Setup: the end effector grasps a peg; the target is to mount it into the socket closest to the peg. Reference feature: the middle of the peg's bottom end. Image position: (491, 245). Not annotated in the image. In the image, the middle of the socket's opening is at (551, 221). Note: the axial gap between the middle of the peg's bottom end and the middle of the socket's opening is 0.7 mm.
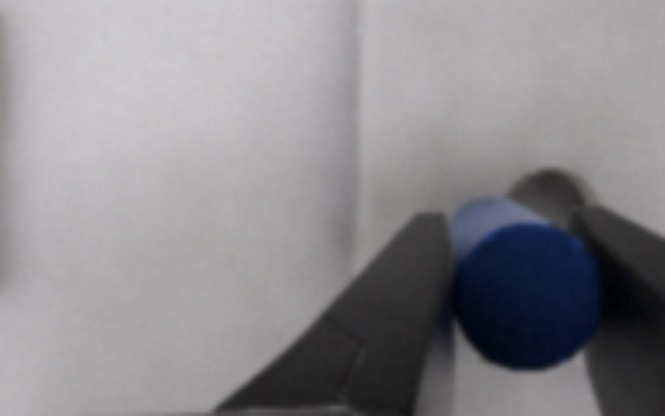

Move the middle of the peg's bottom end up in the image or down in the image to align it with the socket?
up
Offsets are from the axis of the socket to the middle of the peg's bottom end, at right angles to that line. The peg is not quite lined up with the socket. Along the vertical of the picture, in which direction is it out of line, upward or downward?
Downward
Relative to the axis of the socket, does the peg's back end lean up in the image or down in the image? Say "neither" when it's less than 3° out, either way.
neither
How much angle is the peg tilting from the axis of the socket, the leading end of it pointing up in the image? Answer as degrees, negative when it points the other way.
1
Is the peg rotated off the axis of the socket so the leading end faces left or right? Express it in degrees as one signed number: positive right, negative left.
0
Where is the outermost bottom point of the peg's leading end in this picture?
(491, 294)
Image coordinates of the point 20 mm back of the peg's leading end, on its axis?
(503, 262)
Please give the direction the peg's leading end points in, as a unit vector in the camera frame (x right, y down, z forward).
[0.00, -0.05, 1.00]
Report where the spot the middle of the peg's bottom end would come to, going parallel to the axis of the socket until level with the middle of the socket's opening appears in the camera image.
(491, 245)
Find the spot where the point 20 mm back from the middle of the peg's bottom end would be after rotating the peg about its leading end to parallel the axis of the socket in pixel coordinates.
(503, 259)
